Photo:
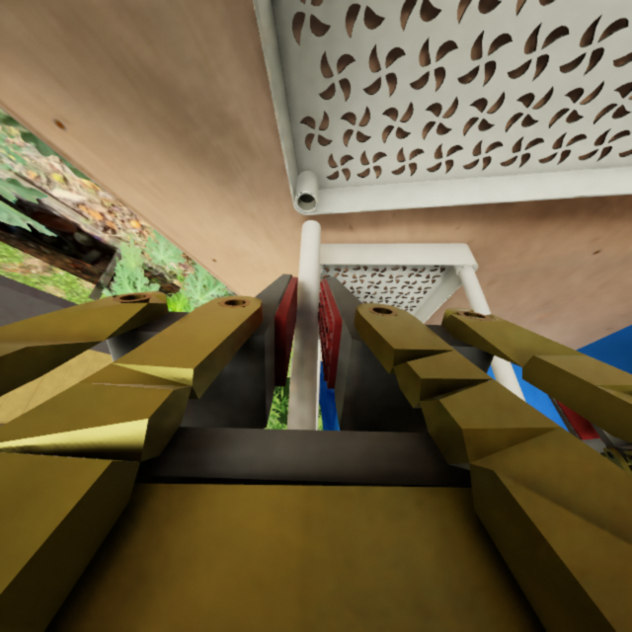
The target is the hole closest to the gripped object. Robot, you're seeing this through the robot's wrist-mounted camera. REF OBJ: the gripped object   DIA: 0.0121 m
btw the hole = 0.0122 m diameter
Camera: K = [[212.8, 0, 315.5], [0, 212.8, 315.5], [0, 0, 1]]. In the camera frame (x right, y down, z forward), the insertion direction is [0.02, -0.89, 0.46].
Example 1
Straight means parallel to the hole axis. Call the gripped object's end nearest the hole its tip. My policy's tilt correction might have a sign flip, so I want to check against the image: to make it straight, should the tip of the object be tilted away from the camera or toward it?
The tip should be tilted away from the camera.
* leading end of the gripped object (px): (311, 227)
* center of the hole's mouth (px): (306, 202)
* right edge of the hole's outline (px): (315, 203)
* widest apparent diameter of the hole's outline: 18 px
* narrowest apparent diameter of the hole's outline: 16 px
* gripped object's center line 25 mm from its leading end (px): (310, 258)
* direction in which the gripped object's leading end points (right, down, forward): [0.03, -0.91, 0.41]
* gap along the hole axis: 24.2 mm
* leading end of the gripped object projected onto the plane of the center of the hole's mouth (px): (312, 203)
